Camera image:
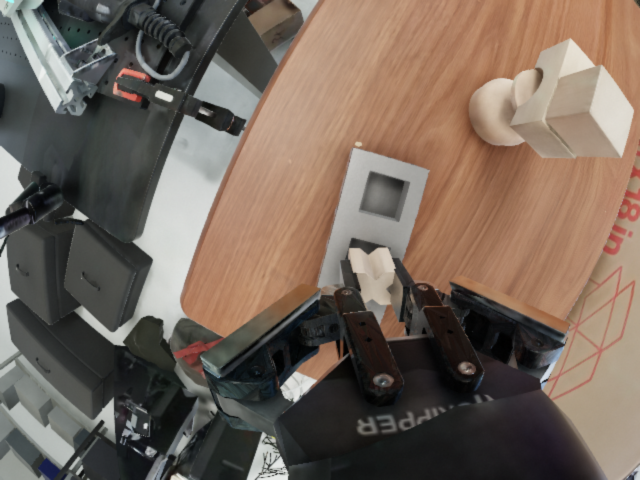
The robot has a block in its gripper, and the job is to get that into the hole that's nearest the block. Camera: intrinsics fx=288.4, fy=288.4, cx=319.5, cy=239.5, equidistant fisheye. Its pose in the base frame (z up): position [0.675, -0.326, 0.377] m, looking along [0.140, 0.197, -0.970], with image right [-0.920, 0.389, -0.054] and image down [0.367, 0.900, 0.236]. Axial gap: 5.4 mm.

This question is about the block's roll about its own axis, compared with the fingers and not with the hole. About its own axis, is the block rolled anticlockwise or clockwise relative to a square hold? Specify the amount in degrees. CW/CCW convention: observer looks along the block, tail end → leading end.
clockwise, 1 deg
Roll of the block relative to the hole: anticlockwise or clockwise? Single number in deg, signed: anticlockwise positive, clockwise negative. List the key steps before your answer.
Across its leading end, its midline runs from (347, 264) to (385, 263)
Matched to the hole, that would run from (348, 260) to (384, 267)
So it's rolled about 14° anticlockwise
Answer: 14
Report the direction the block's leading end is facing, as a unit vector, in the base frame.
[-0.05, -0.28, -0.96]
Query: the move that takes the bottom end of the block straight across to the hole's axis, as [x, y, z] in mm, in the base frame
[0.3, 0.3, 0.0]
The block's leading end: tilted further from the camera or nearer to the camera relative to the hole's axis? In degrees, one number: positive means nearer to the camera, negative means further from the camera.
17
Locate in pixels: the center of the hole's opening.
(365, 262)
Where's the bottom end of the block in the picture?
(366, 264)
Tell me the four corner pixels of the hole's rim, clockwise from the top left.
(351, 237), (391, 247), (379, 285), (340, 275)
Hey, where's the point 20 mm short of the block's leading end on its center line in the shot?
(372, 284)
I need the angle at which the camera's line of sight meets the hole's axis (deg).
19 deg
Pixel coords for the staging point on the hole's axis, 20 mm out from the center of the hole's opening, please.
(369, 272)
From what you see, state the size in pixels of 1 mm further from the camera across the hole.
1.5
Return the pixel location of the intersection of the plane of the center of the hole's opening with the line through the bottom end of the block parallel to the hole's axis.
(366, 261)
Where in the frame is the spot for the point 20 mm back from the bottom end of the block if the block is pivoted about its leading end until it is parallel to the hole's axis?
(370, 275)
